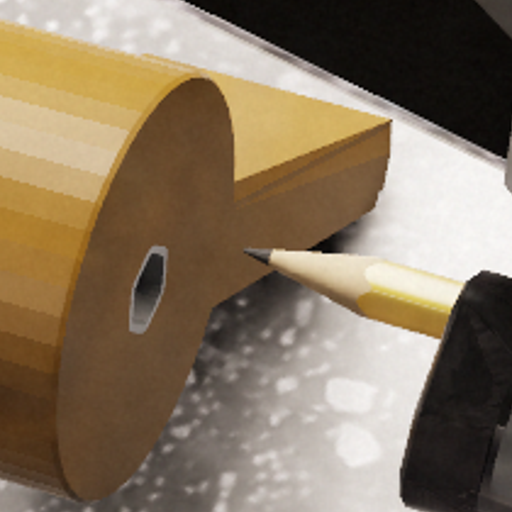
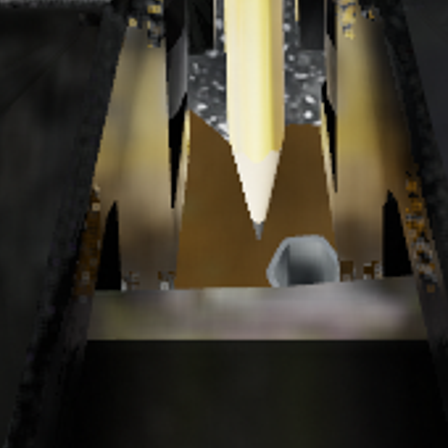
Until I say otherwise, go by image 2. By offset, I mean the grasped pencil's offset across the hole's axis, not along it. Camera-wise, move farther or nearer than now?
Farther
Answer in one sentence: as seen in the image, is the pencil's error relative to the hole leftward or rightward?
Its error is leftward.
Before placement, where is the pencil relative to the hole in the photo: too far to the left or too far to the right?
It's too far to the left.
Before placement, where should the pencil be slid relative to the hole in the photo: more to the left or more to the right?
It should be slid more to the right.
